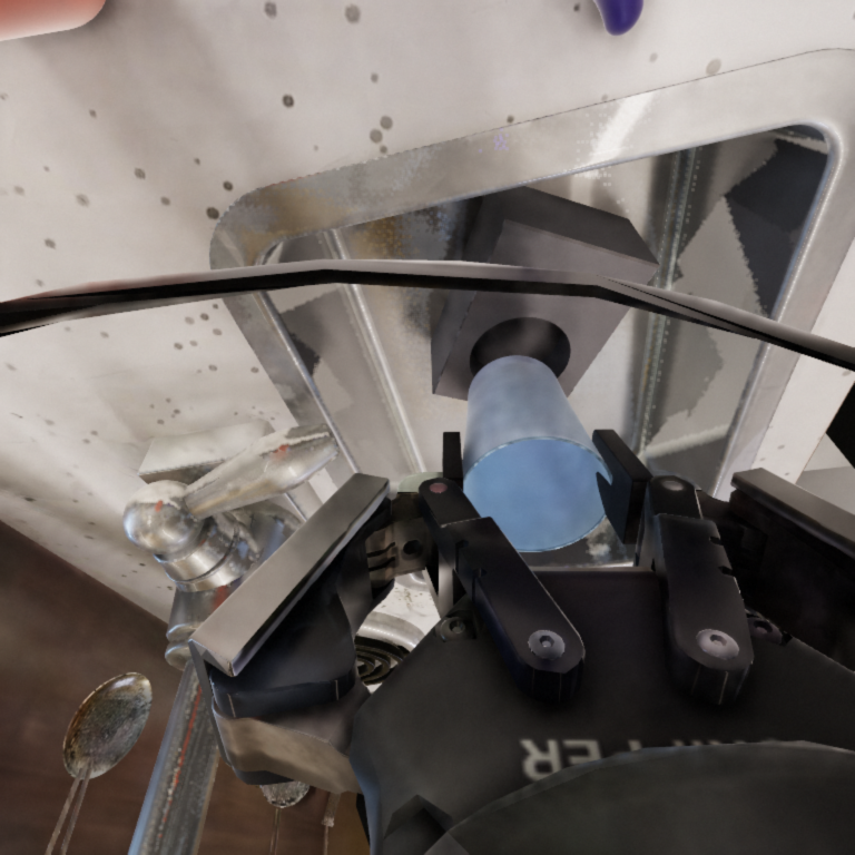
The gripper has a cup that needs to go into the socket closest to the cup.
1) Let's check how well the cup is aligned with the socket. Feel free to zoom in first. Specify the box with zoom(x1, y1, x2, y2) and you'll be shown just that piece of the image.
zoom(350, 260, 670, 580)
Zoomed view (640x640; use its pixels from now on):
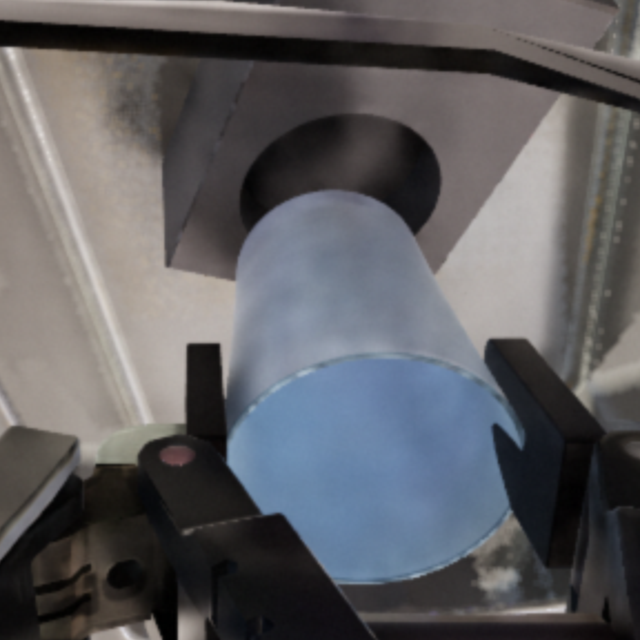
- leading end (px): (326, 269)
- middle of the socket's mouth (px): (339, 197)
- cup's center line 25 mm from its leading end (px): (339, 334)
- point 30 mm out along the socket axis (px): (362, 296)
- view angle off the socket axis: 41 degrees
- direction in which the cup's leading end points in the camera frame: [0.04, -0.55, 0.83]
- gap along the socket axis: 11 mm
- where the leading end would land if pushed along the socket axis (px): (319, 235)
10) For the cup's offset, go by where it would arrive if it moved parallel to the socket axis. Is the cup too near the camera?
No
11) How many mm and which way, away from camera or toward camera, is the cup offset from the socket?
9 mm away from the camera.
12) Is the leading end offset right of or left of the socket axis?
left
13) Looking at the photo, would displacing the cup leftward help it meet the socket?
No
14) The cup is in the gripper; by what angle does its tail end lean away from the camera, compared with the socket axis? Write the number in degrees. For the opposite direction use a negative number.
-14
